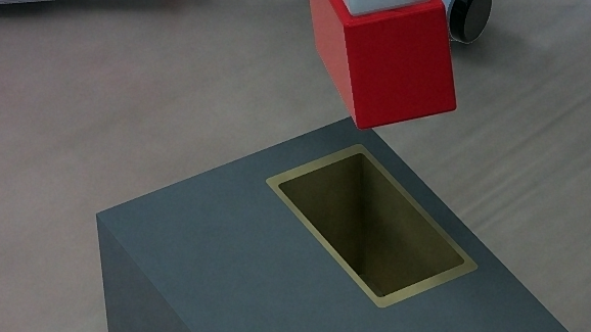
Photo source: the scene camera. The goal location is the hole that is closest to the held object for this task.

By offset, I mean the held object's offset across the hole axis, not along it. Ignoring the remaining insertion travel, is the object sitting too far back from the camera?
No.
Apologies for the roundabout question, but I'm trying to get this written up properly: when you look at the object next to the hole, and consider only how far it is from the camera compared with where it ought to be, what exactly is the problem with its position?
It's too close to the camera
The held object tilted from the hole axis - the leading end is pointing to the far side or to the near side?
Near side
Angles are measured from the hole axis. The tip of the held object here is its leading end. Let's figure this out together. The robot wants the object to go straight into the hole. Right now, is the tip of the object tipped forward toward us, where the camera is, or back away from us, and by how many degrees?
Forward toward us, 13 degrees.
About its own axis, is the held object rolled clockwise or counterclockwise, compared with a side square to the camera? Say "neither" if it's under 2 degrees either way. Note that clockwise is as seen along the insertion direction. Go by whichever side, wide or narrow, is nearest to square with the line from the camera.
Counterclockwise
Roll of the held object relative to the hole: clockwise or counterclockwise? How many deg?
Clockwise, 17 degrees
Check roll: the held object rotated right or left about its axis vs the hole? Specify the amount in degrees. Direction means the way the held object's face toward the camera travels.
Left, 17 degrees
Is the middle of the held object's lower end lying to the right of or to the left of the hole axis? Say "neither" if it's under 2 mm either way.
Right
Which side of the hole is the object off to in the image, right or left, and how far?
Right, 3 mm
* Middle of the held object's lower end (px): [385, 80]
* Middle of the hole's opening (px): [369, 223]
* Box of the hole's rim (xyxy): [276, 152, 466, 298]
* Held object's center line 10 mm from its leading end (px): [378, 30]
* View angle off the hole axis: 49 degrees
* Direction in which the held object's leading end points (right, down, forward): [0.12, 0.88, 0.47]
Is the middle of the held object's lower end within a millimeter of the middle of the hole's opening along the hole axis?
No
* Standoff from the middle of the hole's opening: 36 mm
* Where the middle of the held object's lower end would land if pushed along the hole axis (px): [387, 226]
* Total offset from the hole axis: 3 mm
